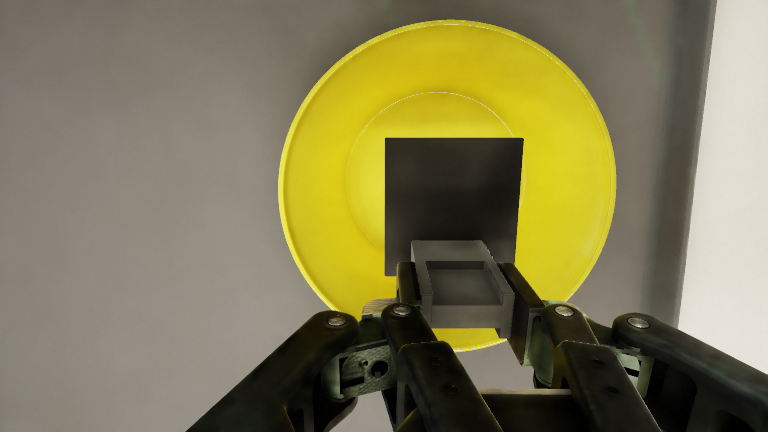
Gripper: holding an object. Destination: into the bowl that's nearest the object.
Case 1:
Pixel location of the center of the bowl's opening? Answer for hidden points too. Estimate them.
(444, 201)
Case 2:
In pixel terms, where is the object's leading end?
(450, 206)
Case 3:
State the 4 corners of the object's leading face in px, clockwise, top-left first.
(384, 137), (522, 137), (509, 268), (384, 269)
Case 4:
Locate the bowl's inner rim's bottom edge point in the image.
(439, 349)
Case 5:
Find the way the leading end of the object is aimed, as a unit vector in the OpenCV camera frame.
[-0.01, -0.31, 0.95]
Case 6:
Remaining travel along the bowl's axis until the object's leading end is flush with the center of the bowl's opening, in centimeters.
Hard to tell when looking along the axis: about 2.8 to 5.2 cm. A look from the side would help.
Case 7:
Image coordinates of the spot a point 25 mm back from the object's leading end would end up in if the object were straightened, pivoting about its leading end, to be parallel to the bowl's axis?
(457, 219)
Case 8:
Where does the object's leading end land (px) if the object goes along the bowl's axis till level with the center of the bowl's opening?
(442, 192)
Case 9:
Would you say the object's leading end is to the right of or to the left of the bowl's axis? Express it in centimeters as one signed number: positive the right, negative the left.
-0.1
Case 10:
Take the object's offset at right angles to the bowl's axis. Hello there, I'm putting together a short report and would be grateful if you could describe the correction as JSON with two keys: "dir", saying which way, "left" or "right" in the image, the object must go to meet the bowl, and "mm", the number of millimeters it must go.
{"dir": "right", "mm": 1}
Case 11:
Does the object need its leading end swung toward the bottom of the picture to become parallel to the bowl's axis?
Yes
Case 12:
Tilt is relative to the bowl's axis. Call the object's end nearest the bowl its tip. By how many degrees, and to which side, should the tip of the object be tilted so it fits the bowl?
3° to the right
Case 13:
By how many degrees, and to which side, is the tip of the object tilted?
3° to the left
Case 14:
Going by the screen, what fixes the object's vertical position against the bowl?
Bring it lower
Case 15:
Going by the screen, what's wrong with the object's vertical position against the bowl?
It's high
